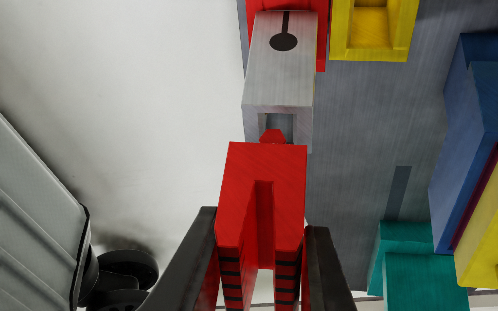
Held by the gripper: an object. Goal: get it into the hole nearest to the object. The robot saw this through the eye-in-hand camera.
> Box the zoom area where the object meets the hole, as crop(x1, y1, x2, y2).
crop(140, 60, 340, 260)
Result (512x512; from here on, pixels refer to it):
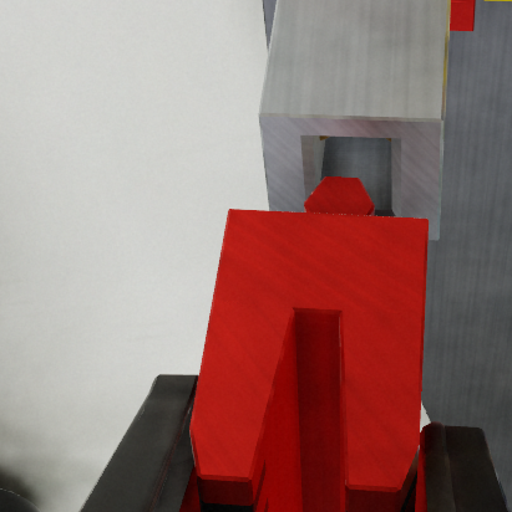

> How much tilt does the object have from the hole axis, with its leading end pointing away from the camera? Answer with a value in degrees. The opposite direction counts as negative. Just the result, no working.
4.8

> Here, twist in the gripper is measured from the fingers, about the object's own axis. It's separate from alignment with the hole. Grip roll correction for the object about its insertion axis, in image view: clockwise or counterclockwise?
clockwise

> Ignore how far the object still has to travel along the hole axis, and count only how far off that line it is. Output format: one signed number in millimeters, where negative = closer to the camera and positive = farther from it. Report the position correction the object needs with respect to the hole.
-2

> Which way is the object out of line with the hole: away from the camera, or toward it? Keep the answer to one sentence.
It is out of line away from the camera.

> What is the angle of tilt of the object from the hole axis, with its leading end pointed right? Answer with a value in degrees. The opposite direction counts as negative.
-0.2

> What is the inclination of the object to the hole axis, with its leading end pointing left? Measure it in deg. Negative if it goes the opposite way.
0.2

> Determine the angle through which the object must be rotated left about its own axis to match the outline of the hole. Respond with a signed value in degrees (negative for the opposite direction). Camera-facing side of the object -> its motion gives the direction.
1.2

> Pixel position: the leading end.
[342, 211]

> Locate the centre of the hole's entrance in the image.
[352, 180]

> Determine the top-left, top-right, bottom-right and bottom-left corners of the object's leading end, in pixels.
[318, 174], [365, 176], [364, 246], [320, 244]

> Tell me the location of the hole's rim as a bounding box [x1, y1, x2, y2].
[305, 138, 396, 221]

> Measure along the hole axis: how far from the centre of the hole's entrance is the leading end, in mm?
3 mm

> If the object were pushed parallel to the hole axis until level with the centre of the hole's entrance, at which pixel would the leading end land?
[344, 193]
